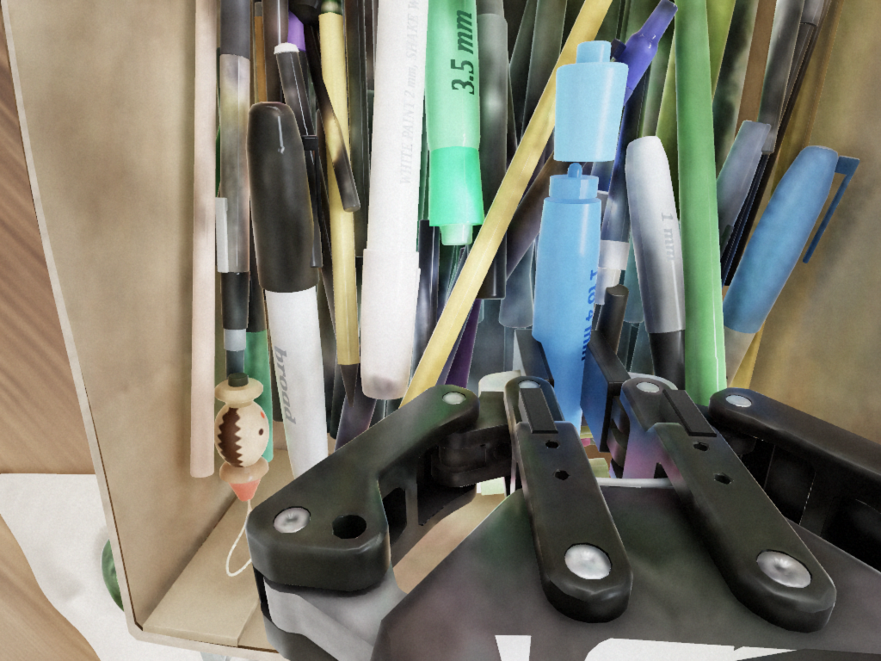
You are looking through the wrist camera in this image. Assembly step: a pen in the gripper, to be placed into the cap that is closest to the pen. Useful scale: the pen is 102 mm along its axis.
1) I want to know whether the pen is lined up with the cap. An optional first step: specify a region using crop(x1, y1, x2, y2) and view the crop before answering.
crop(470, 130, 670, 330)
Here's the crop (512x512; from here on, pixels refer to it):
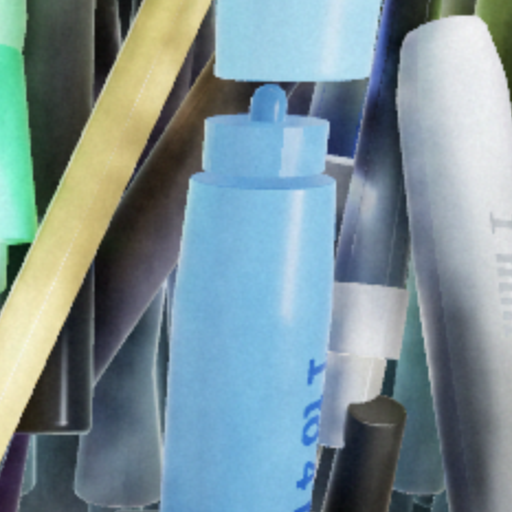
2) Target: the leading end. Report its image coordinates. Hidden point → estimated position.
(270, 84)
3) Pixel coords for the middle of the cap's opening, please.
(291, 76)
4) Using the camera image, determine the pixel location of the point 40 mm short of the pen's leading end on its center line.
(240, 441)
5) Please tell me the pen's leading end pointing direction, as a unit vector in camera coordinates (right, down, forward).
[-0.01, -0.92, -0.38]
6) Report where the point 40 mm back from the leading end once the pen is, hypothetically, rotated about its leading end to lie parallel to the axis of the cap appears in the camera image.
(242, 443)
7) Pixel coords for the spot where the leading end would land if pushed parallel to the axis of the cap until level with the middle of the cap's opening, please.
(270, 76)
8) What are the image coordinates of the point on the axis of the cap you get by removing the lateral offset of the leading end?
(290, 83)
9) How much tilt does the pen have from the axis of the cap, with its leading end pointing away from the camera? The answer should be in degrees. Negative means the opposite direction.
-1
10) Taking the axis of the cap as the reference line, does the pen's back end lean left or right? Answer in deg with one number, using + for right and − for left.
0
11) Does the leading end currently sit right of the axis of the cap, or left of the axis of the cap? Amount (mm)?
left, 2 mm
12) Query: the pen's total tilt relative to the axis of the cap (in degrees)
1°
